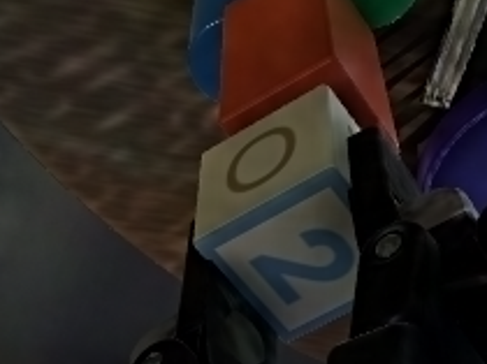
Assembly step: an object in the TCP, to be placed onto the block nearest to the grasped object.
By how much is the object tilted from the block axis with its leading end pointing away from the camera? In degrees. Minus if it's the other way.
0
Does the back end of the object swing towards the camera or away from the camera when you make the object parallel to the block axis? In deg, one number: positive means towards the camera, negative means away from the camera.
0
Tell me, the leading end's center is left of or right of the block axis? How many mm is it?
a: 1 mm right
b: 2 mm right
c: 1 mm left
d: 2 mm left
d
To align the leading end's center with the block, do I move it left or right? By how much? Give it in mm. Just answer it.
2 mm right
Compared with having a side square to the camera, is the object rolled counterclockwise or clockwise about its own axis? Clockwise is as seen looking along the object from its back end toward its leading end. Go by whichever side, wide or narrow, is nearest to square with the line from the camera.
Counterclockwise
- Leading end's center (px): [302, 168]
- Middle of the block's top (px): [310, 139]
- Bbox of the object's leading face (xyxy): [199, 79, 402, 248]
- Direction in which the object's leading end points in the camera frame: [-0.05, -0.56, 0.82]
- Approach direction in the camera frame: [-0.06, -0.56, 0.83]
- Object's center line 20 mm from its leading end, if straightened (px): [307, 227]
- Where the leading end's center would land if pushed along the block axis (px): [300, 139]
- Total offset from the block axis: 2 mm
